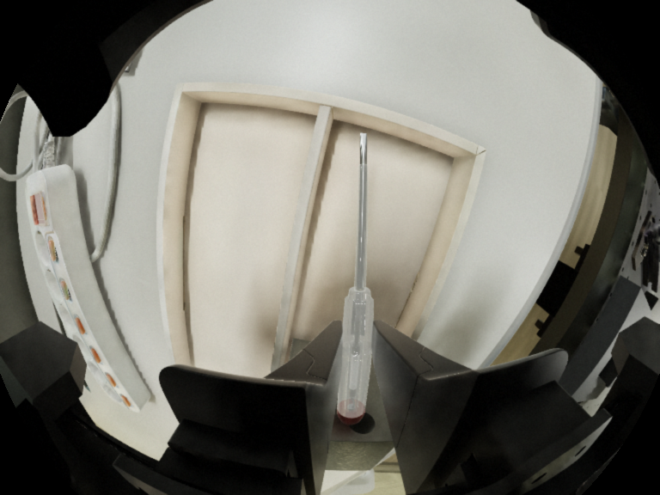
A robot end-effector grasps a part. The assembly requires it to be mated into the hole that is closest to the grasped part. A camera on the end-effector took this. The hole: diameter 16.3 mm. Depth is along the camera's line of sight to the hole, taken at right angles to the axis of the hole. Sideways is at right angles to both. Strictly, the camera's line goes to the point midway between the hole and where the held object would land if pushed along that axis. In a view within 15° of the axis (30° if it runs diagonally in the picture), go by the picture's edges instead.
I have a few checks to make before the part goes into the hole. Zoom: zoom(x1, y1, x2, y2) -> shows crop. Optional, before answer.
zoom(280, 350, 400, 470)
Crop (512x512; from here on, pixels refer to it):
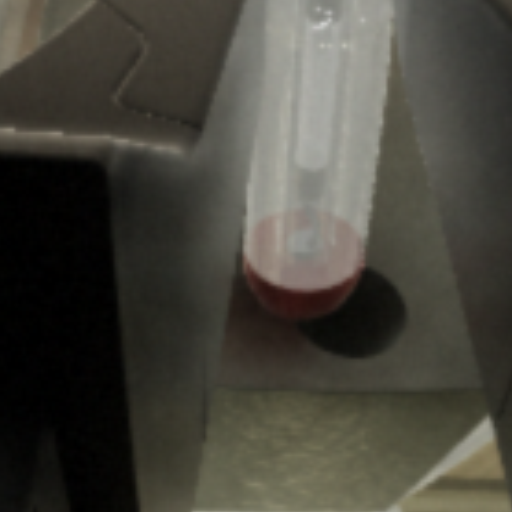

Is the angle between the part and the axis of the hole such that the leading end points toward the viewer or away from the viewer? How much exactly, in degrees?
Toward, 2 degrees

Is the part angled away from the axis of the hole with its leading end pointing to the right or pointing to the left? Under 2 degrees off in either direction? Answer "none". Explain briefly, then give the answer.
Leading end at [300, 289]
30 mm back along its center line: [315, 127]
If it were straight, that would be at [375, 157]
The difference has a component of 67.5 px to the left
At about 8.66 px/mm, that's 67.5 / 8.66 = 7.8 mm
Its back end leans asin(7.8 / 30) = 15° that way, so its leading end points to the right
Answer: Right

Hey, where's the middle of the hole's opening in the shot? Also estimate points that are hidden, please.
[349, 308]

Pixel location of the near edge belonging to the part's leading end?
[279, 320]

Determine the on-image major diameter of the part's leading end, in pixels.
96 px

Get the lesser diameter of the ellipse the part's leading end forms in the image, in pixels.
67 px

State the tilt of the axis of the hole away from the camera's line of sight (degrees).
36 degrees

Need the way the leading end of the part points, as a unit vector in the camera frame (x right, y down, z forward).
[-0.01, 0.99, 0.17]

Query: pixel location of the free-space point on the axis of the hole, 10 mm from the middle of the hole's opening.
[373, 271]

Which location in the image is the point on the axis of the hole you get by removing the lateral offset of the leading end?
[356, 298]

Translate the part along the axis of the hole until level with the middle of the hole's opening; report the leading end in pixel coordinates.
[294, 300]

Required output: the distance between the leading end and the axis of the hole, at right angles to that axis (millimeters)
7.6 mm
